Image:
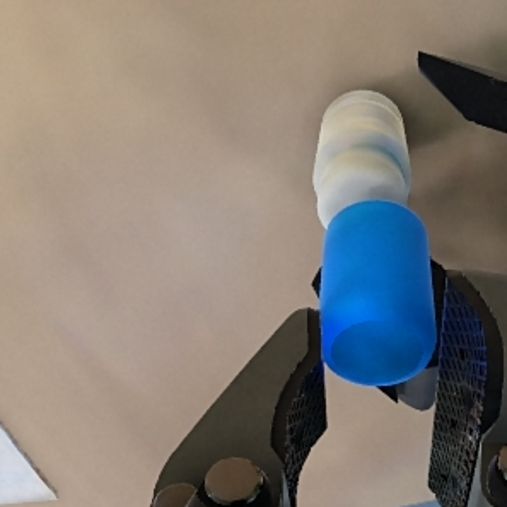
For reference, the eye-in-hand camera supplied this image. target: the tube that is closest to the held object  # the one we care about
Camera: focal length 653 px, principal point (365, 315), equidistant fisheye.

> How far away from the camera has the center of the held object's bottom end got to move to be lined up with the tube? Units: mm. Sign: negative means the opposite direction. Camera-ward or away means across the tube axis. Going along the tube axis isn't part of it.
-6

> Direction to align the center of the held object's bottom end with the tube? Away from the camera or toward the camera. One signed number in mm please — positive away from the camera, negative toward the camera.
-6

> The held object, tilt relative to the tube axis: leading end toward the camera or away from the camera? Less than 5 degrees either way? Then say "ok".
toward

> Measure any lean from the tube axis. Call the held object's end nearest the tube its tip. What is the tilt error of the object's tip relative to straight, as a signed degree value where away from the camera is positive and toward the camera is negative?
-8°

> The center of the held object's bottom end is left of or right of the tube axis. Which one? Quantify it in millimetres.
right, 3 mm
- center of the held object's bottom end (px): (375, 242)
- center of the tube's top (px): (362, 208)
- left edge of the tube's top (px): (316, 209)
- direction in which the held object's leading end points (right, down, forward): [0.01, -0.69, 0.72]
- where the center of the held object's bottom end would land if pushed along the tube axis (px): (375, 232)
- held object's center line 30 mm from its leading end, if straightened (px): (378, 314)
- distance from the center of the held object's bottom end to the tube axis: 7 mm
